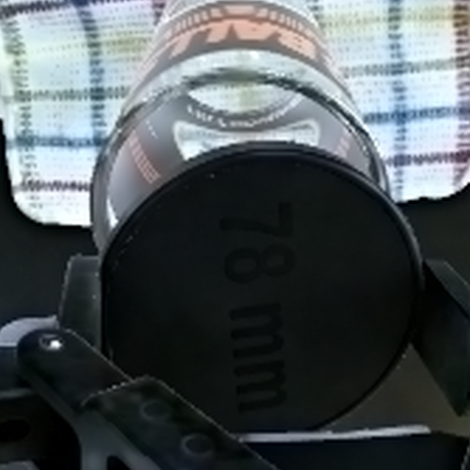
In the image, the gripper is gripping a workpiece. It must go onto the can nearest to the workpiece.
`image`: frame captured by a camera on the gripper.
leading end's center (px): [258, 298]
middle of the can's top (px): [240, 217]
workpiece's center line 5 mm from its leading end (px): [262, 308]
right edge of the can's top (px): [392, 211]
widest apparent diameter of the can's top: 305 px
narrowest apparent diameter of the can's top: 267 px
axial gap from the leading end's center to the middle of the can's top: 10.7 mm
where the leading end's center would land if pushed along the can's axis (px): [257, 273]
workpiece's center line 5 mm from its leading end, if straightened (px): [259, 311]
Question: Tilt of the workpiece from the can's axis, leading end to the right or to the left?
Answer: left
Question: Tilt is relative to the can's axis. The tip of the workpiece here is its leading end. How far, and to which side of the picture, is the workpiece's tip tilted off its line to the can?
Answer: 9° to the left
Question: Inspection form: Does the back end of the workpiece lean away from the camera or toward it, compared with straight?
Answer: The back end leans 9° toward the camera.
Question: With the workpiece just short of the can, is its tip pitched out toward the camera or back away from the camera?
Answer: Back away from the camera
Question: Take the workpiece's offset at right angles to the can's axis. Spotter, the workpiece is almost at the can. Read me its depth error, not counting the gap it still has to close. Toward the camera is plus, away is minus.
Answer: -16.7 mm
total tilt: 13°
